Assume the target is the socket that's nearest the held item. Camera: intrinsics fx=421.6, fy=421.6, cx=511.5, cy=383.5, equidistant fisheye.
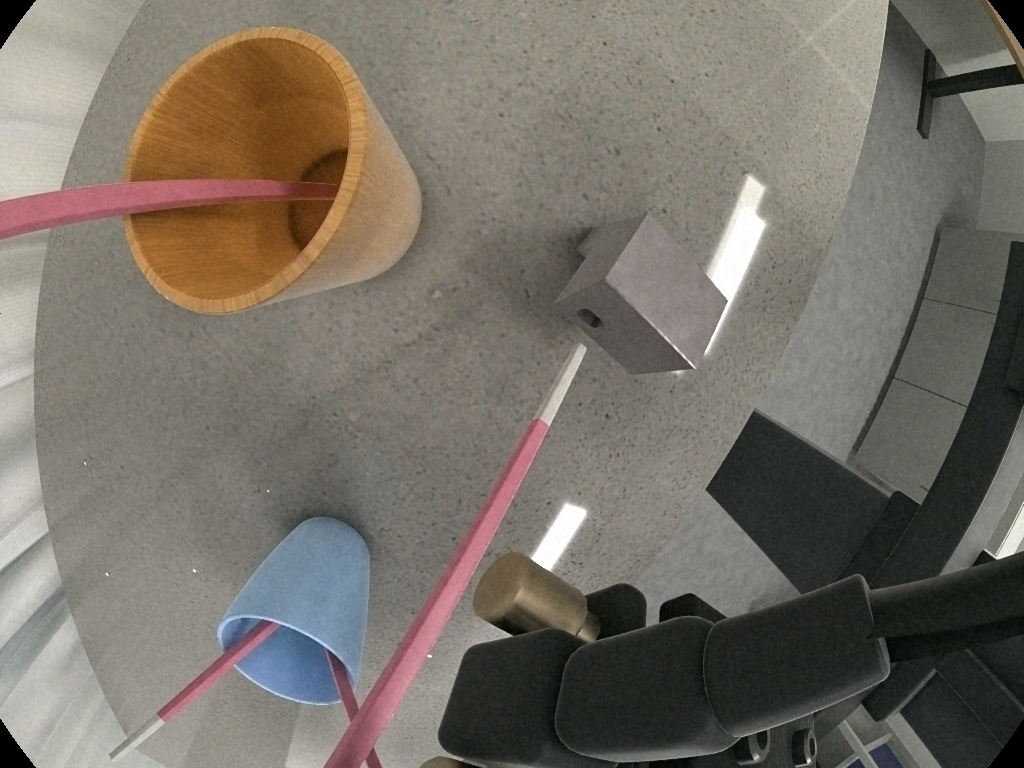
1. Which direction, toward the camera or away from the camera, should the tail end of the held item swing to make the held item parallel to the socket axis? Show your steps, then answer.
If it were straight, the held item would be seen about 67° from end-on
It's seen about 52° from end-on
Its tail end leans 67 - 52 = 15° toward the camera, so its leading end points away from the camera
So: Away

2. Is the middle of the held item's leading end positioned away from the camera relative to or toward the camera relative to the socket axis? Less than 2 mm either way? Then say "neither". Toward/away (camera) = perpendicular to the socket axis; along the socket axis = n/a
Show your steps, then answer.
Leading end at [581, 345], socket at [589, 318]
Gap along the axis ≈ 11.0 mm
Pushed straight in, it lands at [594, 325]
Its miss has a component of 3.6 px away from the camera
Scale that way ≈ 1.05 px/mm
Offset = 3.6 / 1.05 = 3.4 mm
So: Away

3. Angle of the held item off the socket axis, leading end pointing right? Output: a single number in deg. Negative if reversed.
-4
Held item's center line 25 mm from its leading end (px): [557, 392]
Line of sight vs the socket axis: 64°
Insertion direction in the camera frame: [0.55, -0.80, 0.23]
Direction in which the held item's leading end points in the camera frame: [0.45, -0.75, 0.48]
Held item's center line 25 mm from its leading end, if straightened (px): [549, 395]
